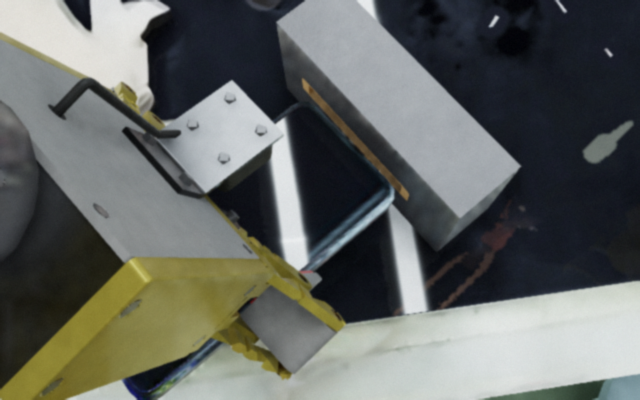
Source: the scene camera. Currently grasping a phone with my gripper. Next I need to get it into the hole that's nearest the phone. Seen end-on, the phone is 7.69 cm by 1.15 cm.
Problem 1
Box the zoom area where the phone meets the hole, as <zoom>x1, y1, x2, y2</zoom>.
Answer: <zoom>180, 0, 440, 260</zoom>
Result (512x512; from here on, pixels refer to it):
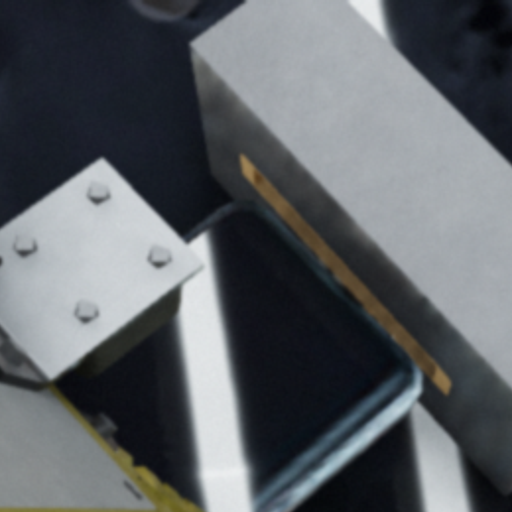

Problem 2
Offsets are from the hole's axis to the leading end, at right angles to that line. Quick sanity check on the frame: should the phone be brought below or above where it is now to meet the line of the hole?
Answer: Above

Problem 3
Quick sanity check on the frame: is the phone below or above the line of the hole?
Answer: Below

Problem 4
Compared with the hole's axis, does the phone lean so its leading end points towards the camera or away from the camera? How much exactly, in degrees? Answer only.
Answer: away, 8.4°

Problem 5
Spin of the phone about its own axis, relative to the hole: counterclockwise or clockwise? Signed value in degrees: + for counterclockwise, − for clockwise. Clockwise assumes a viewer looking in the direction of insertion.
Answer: -0.7

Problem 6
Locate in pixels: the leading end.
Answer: [337, 289]

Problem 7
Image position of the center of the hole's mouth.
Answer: [342, 272]

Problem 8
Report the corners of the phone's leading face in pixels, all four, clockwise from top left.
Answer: [255, 195], [427, 368], [419, 383], [252, 214]

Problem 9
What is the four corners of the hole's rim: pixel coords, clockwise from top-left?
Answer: [253, 166], [437, 366], [433, 380], [254, 185]

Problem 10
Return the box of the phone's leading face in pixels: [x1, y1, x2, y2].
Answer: [252, 195, 427, 383]

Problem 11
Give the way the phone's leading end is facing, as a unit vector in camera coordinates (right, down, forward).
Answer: [0.73, -0.61, 0.31]

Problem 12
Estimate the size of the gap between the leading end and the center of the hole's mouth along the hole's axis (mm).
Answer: 5 mm

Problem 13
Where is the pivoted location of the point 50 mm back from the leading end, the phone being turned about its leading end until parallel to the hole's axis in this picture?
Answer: [197, 400]
